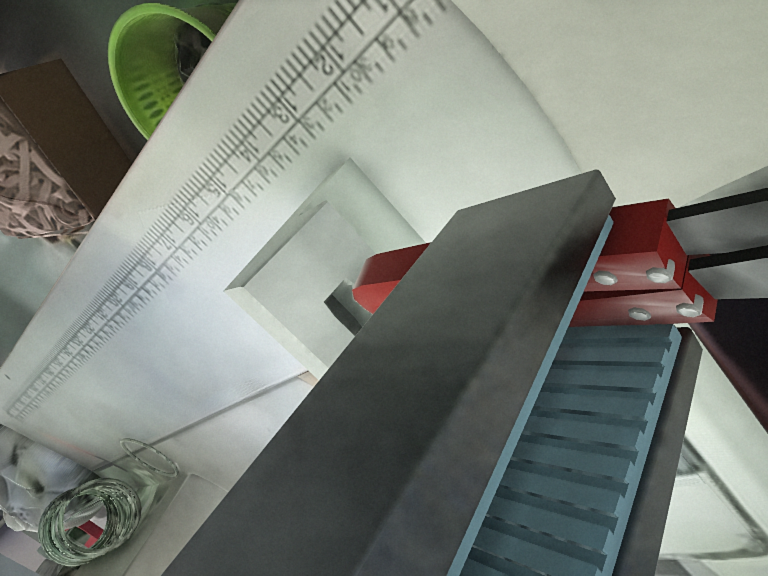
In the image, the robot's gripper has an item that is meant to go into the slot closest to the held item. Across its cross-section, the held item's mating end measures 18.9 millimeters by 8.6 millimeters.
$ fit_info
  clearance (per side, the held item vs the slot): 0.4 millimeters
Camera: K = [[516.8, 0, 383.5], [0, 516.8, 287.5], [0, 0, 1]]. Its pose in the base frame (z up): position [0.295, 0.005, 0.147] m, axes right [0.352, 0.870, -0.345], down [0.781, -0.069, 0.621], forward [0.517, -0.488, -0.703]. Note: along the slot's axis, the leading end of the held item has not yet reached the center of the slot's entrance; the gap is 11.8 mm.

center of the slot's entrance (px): (362, 317)
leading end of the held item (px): (374, 296)
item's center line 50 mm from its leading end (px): (570, 275)
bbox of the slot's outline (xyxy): [322, 275, 399, 357]
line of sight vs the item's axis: 36°
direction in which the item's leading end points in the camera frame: [-0.60, 0.07, 0.80]
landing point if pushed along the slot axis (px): (354, 297)
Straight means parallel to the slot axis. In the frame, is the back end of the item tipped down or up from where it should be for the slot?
up
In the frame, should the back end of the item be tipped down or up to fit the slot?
down
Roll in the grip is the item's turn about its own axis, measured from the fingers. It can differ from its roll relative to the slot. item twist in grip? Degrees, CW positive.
-12°
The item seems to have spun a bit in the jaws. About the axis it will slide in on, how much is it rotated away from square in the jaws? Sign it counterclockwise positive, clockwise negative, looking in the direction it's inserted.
12°
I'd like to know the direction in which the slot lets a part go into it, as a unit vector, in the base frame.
[0.35, -0.82, -0.46]
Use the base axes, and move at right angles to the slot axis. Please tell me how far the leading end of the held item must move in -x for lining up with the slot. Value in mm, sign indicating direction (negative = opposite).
-4.8
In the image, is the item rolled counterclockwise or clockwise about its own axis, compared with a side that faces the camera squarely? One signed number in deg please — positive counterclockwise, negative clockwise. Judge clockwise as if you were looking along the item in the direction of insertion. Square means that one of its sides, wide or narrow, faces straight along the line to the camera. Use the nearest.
-36
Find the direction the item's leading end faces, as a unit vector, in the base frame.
[0.26, -0.92, -0.31]
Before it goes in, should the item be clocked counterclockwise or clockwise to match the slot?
clockwise
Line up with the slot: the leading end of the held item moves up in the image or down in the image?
down
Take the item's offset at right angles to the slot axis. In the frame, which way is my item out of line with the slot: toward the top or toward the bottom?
top
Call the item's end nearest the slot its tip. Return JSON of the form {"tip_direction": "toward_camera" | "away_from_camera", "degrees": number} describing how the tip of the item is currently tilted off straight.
{"tip_direction": "toward_camera", "degrees": 11}
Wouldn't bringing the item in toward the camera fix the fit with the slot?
No
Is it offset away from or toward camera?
Toward
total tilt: 12°
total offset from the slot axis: 5.2 mm
